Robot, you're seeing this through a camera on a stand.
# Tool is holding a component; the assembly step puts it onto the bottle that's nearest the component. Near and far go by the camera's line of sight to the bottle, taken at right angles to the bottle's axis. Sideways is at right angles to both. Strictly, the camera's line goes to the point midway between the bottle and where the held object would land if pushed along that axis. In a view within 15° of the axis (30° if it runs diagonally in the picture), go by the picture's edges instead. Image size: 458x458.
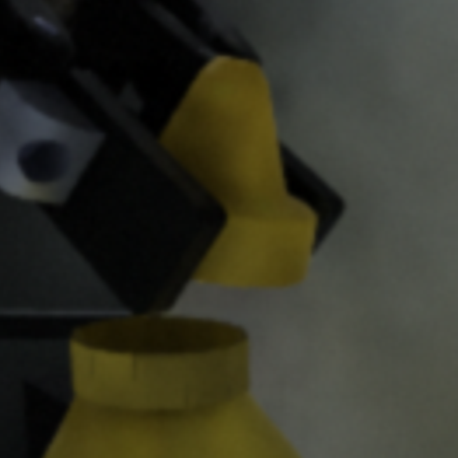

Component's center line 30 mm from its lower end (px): (232, 89)

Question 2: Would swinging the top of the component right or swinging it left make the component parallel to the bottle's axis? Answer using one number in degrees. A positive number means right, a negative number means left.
-10

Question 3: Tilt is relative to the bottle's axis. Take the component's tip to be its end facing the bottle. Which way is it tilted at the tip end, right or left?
left
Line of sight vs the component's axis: 77 deg
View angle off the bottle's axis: 78 deg
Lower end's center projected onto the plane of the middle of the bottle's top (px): (203, 333)
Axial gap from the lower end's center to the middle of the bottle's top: 1.40 cm
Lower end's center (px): (201, 256)

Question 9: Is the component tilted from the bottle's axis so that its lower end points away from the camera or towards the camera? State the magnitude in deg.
Away, 5 deg

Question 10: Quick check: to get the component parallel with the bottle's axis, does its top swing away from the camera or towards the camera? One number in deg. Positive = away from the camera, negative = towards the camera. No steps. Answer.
5
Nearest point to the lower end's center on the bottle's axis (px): (157, 255)
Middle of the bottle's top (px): (159, 333)
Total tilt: 11 deg
